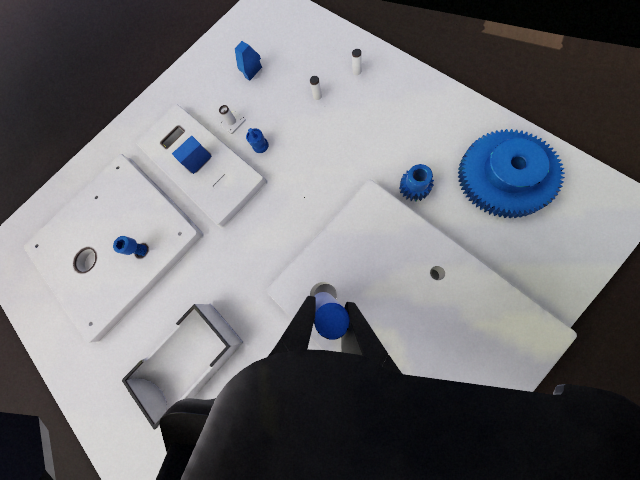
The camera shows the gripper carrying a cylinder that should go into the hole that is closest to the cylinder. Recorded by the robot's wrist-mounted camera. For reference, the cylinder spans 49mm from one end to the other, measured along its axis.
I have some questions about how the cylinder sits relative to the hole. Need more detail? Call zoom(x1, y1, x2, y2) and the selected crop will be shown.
zoom(270, 250, 370, 350)
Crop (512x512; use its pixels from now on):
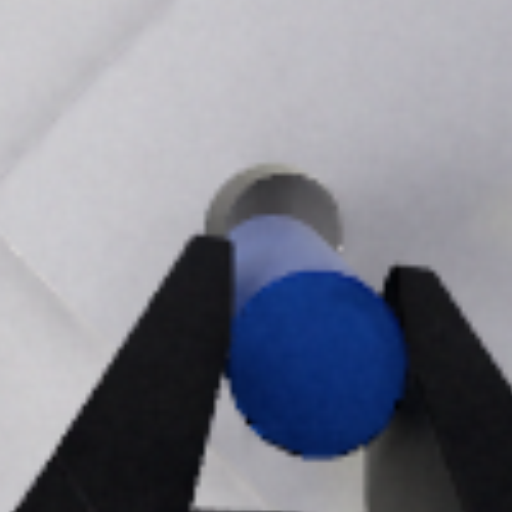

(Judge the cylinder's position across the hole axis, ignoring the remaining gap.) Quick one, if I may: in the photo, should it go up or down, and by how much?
Up, 6.4 mm

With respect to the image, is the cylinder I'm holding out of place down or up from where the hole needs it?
down

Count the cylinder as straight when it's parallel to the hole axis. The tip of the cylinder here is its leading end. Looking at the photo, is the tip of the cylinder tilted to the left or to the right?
To the left.

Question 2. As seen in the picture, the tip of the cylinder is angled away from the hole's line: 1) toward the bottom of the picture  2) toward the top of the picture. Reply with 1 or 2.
2

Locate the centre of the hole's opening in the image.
(272, 231)

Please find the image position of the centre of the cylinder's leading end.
(273, 282)

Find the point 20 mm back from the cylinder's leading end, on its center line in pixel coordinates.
(288, 309)

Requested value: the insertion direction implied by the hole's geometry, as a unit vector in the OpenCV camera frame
[0.15, 0.25, 0.96]

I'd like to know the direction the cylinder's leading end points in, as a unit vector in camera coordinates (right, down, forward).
[-0.07, 0.09, 0.99]

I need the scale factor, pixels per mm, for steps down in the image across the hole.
8.1

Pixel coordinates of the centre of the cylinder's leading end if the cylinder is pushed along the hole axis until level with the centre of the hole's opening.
(283, 284)
